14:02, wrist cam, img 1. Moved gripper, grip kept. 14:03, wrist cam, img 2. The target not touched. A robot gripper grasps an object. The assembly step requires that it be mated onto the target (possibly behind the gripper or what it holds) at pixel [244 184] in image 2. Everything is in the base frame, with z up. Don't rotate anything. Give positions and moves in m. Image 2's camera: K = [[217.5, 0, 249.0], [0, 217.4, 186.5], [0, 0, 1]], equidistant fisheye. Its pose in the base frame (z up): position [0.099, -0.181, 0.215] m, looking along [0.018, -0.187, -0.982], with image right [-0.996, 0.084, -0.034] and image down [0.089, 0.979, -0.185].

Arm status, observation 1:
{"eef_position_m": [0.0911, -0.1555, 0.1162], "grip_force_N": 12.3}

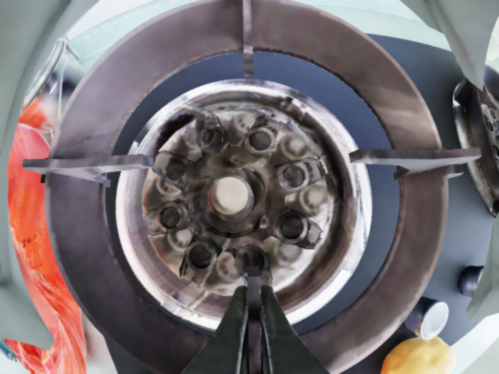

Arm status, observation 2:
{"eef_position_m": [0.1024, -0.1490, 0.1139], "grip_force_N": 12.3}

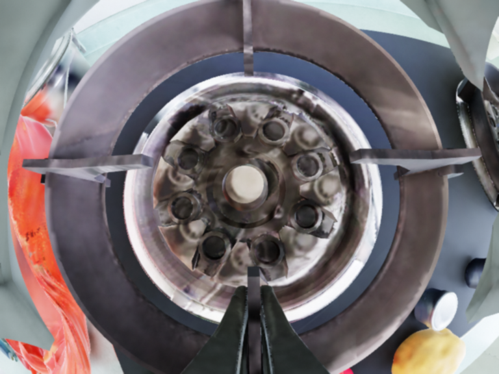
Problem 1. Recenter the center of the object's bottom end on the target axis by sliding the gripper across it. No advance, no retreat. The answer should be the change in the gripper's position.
[0.0054, -0.0001, 0.0000]
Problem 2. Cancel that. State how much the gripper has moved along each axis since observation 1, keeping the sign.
[0.0113, 0.0065, -0.0023]
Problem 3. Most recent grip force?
12.3 N
